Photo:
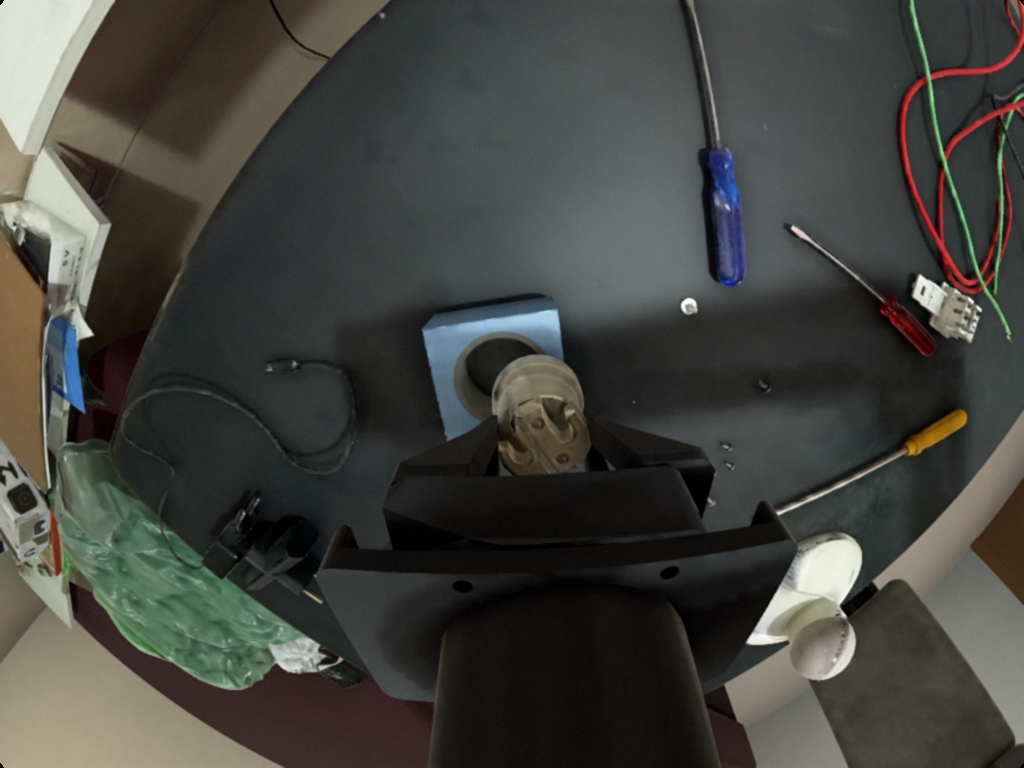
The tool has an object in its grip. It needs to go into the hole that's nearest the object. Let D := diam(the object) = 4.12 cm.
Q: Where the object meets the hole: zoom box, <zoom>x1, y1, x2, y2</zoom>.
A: <zoom>370, 240, 640, 510</zoom>
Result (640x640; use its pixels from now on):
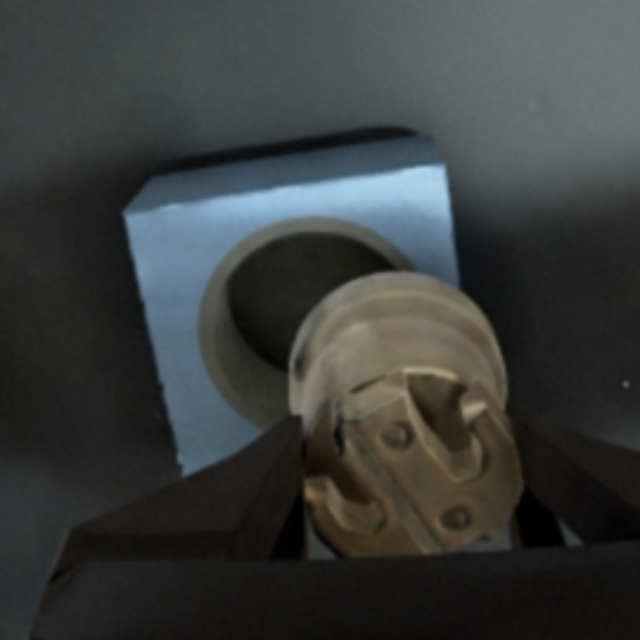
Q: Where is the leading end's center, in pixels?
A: (395,370)
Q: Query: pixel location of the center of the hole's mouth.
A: (316,334)
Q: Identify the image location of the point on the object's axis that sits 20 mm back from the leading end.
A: (401,419)
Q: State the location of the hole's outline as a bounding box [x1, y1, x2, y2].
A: [212, 231, 420, 429]
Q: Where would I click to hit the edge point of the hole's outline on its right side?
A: (422,333)
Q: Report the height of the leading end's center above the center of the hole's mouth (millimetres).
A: 10.1
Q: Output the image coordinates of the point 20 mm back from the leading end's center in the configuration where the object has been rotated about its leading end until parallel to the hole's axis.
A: (399,414)
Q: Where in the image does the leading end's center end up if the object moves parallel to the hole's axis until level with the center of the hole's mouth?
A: (393,351)
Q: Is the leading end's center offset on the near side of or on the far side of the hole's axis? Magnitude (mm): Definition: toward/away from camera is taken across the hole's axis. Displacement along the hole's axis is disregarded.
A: 3.8 mm to the far side
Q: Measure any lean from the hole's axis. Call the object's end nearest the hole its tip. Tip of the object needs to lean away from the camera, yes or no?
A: Yes
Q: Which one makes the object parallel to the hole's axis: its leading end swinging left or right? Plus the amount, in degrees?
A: 1.0 deg right
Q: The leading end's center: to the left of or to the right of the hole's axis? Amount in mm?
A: 15.4 mm right
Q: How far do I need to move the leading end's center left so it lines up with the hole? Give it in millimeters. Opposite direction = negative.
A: 15.4
